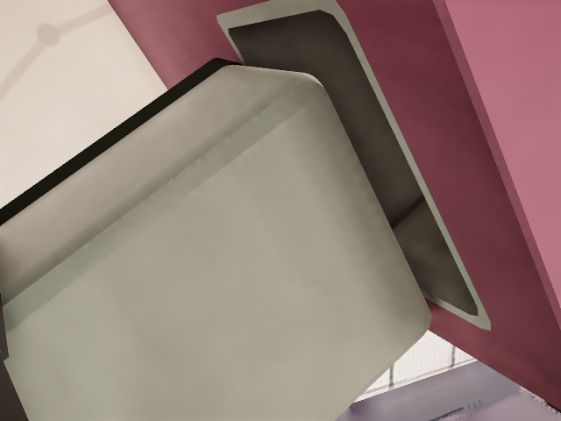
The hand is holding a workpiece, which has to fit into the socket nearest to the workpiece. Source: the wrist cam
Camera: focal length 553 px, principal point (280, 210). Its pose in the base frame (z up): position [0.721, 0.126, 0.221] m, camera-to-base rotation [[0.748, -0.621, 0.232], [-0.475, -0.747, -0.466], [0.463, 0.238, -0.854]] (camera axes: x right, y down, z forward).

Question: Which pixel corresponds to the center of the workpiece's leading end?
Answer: (331, 186)
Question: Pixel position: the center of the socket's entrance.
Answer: (350, 170)
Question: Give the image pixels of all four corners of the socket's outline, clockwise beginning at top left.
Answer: (224, 25), (334, 7), (484, 321), (359, 257)
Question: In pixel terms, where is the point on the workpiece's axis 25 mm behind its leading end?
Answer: (209, 287)
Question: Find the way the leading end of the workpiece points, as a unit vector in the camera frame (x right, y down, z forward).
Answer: [0.76, -0.62, 0.22]
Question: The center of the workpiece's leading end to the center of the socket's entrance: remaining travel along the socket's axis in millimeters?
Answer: 1 mm
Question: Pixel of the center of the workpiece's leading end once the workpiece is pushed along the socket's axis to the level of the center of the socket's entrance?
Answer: (338, 180)
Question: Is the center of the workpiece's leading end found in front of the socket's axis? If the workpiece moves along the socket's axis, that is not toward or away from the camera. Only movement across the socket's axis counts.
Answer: no
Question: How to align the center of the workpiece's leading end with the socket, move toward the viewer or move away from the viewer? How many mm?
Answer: 7 mm toward
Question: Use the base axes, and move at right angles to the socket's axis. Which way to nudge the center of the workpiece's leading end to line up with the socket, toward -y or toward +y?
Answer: +y
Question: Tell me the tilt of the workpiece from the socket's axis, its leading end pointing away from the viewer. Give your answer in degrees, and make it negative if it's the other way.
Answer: -1
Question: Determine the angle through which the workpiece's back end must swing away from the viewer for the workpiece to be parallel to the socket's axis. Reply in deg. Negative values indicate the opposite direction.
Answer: -1
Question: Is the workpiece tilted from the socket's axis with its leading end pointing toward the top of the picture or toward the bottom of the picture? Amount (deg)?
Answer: 1° down
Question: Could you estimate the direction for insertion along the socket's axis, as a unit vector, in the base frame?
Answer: [1.00, 0.00, 0.00]
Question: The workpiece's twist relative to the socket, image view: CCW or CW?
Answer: CW
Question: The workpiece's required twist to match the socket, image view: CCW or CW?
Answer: CCW
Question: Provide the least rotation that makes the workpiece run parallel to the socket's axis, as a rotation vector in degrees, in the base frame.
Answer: [0, 1, 0]
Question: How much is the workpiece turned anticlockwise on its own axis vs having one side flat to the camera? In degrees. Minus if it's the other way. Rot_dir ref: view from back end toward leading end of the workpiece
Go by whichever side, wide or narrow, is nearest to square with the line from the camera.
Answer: -34
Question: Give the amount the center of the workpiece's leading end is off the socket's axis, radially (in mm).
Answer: 7
